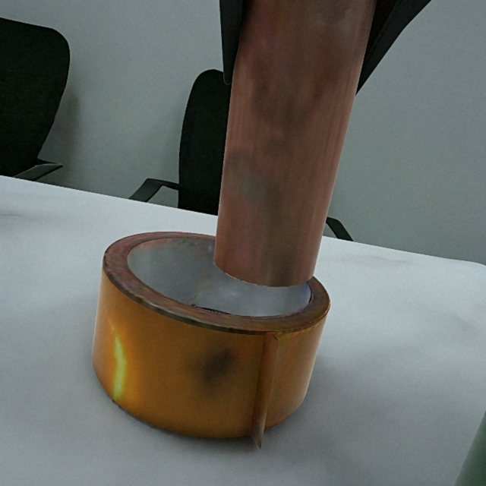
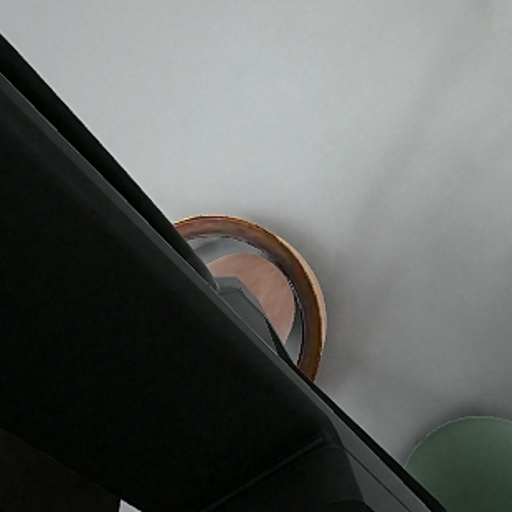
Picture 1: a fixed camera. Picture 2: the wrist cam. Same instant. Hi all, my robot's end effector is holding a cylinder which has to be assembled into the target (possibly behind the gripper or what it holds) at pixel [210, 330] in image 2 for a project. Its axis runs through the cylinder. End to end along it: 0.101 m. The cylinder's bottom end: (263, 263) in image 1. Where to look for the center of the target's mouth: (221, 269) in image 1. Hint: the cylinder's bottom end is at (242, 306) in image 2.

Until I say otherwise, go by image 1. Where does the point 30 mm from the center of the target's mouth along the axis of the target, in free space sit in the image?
(236, 200)
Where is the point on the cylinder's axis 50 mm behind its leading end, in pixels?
(282, 143)
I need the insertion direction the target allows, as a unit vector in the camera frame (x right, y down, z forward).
[-0.22, 0.94, 0.27]
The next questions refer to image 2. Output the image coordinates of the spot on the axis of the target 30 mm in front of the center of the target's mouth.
(192, 340)
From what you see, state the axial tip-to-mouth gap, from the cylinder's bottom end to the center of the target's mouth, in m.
0.0056 m
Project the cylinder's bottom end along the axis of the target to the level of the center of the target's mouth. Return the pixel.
(244, 305)
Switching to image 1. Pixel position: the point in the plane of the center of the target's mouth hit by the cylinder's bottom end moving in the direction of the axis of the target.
(260, 275)
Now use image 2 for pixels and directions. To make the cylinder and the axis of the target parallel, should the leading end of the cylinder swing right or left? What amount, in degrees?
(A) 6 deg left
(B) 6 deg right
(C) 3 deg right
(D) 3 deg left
D
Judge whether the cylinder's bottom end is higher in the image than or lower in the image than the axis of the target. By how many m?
higher, 0.0102 m
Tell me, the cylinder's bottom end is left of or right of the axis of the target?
right
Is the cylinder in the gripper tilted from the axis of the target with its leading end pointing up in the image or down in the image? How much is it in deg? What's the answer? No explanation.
up, 7 deg
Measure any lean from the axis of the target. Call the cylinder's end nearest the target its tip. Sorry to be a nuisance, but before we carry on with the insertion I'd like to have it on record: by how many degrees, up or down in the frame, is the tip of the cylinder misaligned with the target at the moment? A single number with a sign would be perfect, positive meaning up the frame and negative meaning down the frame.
+7°
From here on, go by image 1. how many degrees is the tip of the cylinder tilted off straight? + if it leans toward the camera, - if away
-6°
